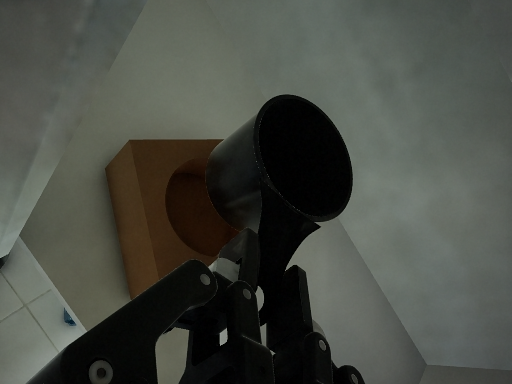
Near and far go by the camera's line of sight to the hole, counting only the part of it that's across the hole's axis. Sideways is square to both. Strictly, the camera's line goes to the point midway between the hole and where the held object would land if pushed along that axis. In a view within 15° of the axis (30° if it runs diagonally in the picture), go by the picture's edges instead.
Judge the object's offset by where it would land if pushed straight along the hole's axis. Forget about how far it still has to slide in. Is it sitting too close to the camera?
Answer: No
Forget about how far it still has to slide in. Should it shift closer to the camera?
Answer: Yes
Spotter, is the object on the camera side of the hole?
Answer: No
